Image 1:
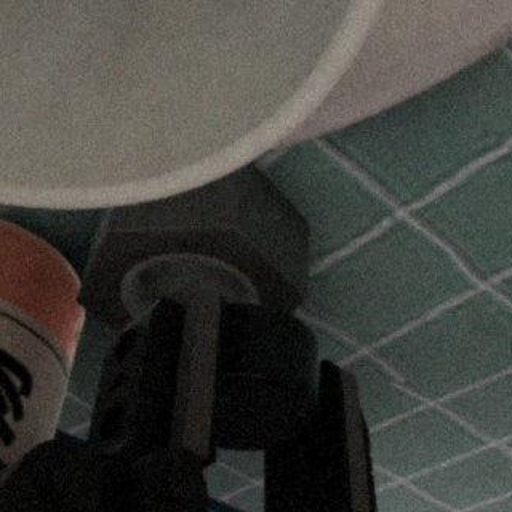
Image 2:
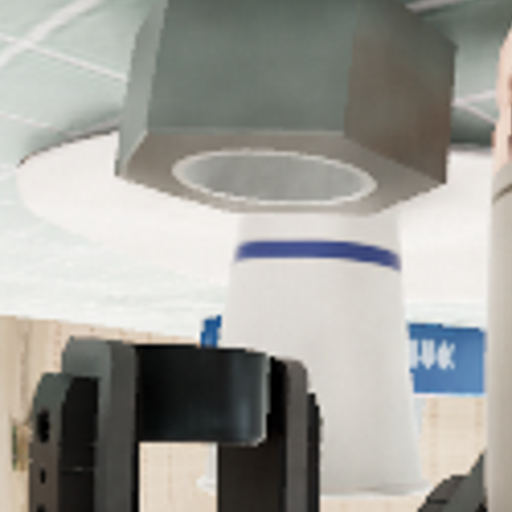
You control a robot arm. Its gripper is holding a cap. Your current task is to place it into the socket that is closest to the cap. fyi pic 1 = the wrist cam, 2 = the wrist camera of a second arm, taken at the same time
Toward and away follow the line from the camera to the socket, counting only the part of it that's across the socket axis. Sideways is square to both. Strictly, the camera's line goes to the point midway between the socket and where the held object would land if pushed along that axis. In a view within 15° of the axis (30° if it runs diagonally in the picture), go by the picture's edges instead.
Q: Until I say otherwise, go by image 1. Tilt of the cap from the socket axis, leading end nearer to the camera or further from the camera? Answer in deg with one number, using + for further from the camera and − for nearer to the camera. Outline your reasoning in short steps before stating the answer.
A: Leading end at (246, 348)
10 mm back along its center line: (243, 388)
If it were straight, that would be at (243, 388)
The difference has a component of 0.1 px further from the camera
At about 2.72 px/mm, that's 0.1 / 2.72 = 0.0 mm
Its rear end leans asin(0.0 / 10) = 0° that way
Final answer: 0
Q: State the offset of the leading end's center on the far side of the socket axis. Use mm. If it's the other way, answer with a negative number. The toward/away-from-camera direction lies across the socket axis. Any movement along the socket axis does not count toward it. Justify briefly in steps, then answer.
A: Image 1: leading end at (246, 348), socket at (190, 300)
Image 2: leading end at (188, 350), socket at (273, 180)
Let g be the gap along the axis, d the offset away from image 1's camera, and s the offset to the right in image 1
s ≈ 14.2 mm
In image 1 it looks 8.2 mm out along the axis: 0.78 g + 0.62 d - 0.03 s = 8.2
In image 2 it looks 31.5 mm out along the axis: 0.97 g - 0.25 d = 31.5
Solving: g = 27.2 mm, d = -20.3 mm
Final answer: -20.3
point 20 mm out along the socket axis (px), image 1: (180, 366)
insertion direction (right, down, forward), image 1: [0.04, -0.74, 0.67]
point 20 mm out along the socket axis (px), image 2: (265, 300)
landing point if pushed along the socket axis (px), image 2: (198, 202)
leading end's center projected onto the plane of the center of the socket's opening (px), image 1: (255, 252)
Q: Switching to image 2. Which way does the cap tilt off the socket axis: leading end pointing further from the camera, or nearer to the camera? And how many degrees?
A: 0 degrees
